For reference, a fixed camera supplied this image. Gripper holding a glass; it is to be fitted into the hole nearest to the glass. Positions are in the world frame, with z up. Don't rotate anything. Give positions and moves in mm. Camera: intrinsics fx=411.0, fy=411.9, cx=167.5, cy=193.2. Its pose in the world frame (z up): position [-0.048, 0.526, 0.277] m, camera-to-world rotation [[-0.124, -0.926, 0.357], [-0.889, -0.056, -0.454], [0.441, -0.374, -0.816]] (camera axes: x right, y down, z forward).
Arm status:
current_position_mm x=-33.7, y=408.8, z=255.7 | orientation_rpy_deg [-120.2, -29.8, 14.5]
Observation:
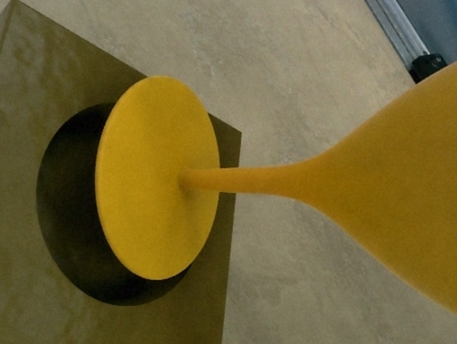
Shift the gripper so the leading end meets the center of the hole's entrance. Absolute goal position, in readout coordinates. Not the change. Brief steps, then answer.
Now at x=-33.7, y=408.8, z=255.7
Move by x=-5.1, y=9.1, z=-12.3
x: -33.7 - 5.1 = -38.8
y: 408.8 + 9.1 = 417.9
z: 255.7 - 12.3 = 243.4
Answer: x=-38.8, y=417.9, z=243.4
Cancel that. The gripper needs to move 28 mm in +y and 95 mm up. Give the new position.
x=-33.7, y=436.8, z=350.7
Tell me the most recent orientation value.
[-120.2, -29.8, 14.5]
